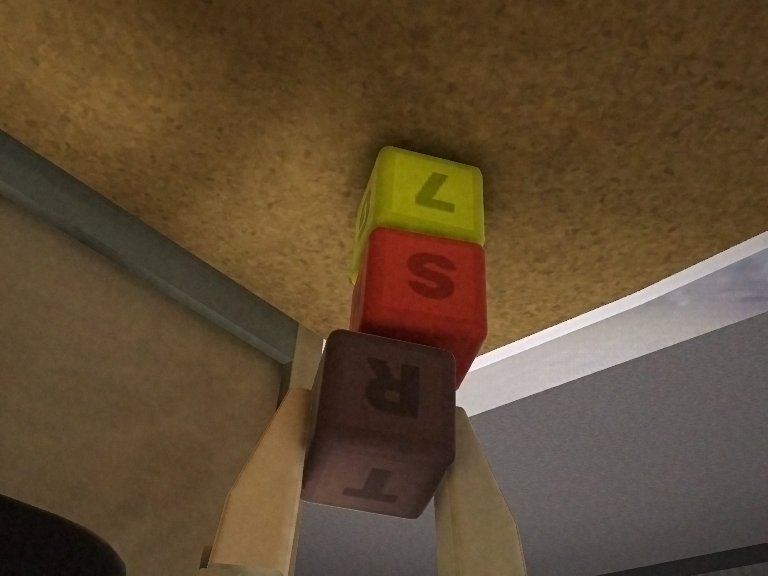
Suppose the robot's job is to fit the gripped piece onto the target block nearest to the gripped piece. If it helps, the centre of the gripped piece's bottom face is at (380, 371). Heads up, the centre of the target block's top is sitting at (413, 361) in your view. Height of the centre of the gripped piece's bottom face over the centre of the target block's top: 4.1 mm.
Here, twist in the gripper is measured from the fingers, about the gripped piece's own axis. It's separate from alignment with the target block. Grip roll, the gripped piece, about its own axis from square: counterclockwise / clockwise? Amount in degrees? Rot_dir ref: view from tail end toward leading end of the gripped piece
7° clockwise
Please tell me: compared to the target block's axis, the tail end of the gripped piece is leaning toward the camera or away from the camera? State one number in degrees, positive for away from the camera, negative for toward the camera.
-5
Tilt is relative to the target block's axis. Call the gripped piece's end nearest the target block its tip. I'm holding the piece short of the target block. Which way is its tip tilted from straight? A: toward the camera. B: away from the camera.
B
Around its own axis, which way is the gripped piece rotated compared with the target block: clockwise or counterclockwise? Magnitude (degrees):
2° clockwise
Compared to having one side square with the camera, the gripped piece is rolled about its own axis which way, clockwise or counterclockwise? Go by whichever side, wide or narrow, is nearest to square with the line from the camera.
clockwise
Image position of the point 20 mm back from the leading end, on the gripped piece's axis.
(375, 434)
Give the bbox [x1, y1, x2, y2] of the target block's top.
[347, 320, 486, 398]
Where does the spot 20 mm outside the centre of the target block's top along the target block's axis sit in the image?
(411, 426)
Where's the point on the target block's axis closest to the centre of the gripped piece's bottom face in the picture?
(412, 374)
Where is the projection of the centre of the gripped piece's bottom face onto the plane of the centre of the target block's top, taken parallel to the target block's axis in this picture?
(381, 359)
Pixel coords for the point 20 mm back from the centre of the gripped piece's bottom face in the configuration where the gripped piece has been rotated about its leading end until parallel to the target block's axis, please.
(376, 437)
